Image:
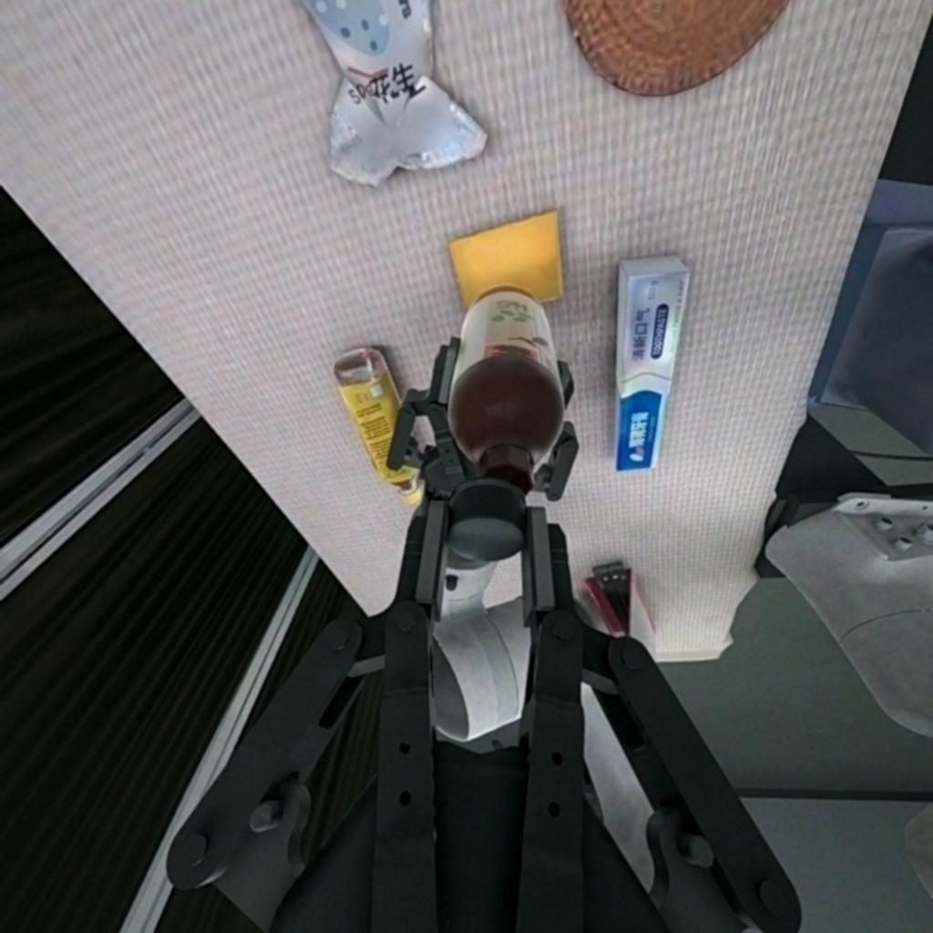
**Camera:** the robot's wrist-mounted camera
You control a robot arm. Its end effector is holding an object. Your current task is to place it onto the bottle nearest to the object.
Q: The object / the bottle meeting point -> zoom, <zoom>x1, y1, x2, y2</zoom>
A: <zoom>400, 420, 560, 580</zoom>
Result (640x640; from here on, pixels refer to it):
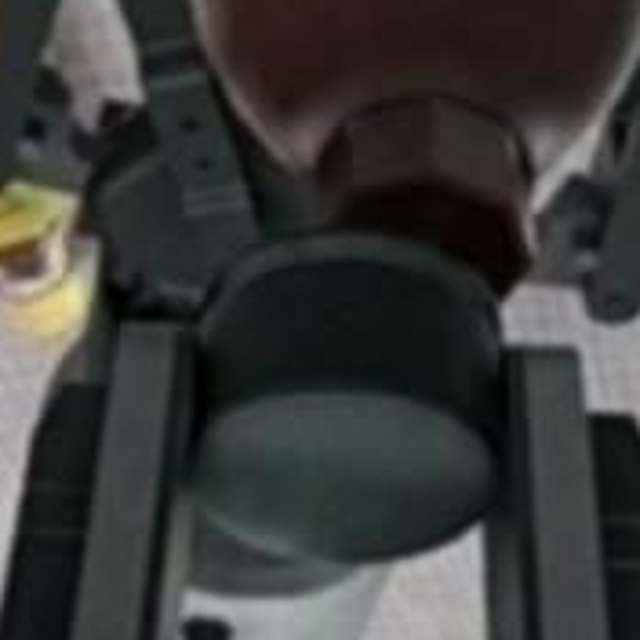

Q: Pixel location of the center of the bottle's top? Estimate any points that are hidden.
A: (424, 255)

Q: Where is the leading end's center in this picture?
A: (348, 331)

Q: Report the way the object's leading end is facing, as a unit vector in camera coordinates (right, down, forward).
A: [0.07, -0.72, 0.69]

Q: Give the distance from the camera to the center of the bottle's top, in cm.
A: 16.9 cm

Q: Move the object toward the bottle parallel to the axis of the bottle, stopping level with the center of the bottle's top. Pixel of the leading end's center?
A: (351, 212)

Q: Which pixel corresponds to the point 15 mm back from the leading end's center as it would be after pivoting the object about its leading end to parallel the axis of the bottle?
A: (344, 452)

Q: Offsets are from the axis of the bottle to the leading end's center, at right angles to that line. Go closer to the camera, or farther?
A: Farther.

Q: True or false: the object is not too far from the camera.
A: True

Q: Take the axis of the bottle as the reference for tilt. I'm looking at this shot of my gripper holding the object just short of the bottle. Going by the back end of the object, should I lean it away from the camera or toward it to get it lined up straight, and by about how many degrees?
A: Toward the camera, 5.2°

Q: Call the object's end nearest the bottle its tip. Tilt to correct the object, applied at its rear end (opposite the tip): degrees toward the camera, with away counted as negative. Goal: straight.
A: 5.2°
